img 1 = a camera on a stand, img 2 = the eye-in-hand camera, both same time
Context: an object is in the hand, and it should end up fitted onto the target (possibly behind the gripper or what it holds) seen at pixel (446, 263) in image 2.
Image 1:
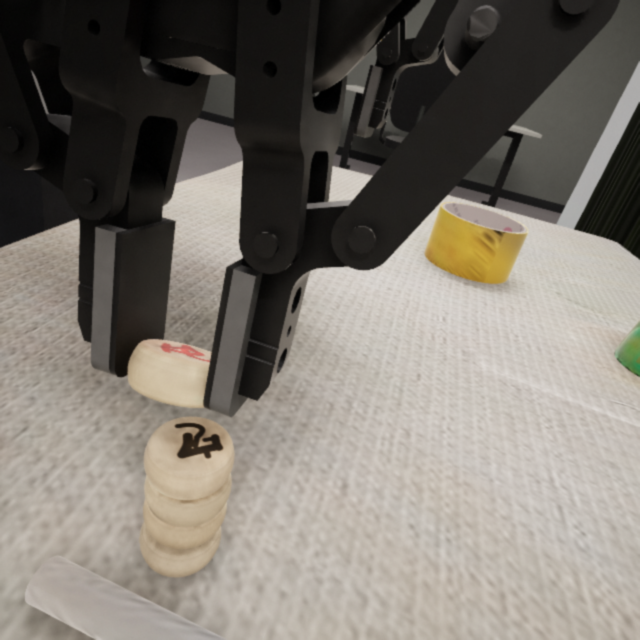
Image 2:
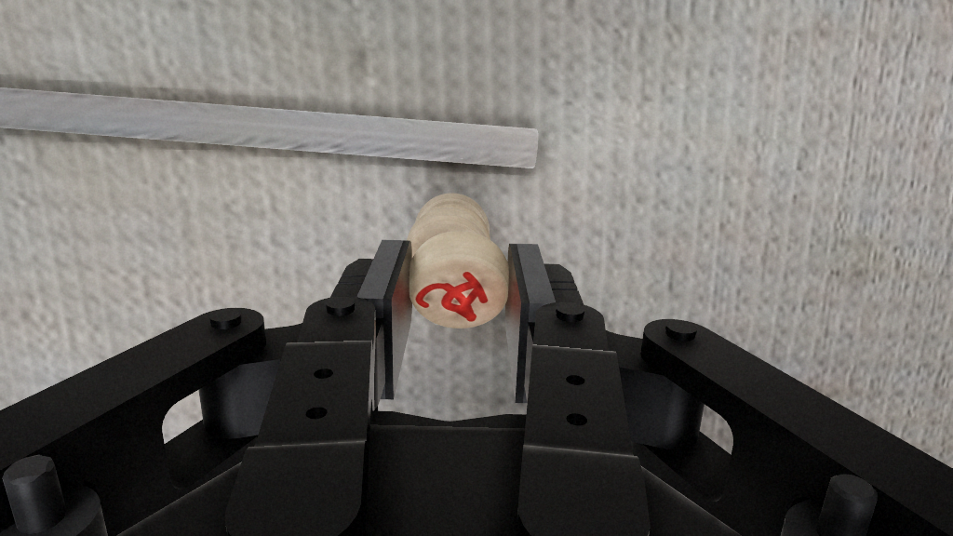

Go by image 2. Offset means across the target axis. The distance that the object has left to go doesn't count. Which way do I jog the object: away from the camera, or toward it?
away
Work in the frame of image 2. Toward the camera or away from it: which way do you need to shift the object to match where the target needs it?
Away
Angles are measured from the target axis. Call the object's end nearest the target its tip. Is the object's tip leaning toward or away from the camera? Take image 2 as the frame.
It's leaning toward the camera.
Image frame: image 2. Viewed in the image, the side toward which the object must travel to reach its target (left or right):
Left
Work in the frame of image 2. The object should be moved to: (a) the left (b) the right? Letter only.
a
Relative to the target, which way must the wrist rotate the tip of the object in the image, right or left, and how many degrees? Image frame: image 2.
Right, 4 degrees
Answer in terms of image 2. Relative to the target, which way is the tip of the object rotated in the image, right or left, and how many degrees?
Left, 4 degrees
